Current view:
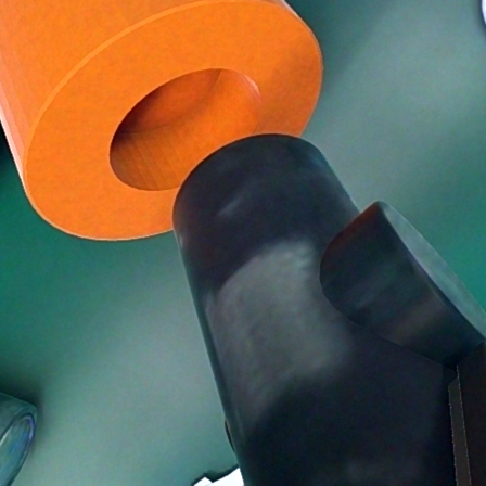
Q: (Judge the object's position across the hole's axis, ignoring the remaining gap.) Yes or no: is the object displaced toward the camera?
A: Yes

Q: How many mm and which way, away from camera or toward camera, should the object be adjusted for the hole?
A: 4.8 mm away from the camera.

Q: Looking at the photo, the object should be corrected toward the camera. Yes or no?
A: No

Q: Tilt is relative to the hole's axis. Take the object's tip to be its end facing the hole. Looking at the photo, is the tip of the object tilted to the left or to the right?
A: To the right.

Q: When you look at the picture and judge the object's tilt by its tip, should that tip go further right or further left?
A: The tip should go further left.

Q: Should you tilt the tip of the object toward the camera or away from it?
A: toward

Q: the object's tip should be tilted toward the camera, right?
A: yes

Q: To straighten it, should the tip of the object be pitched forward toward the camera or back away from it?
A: The tip should be pitched forward toward the camera.

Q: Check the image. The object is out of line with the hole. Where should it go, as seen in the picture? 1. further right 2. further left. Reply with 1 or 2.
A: 2
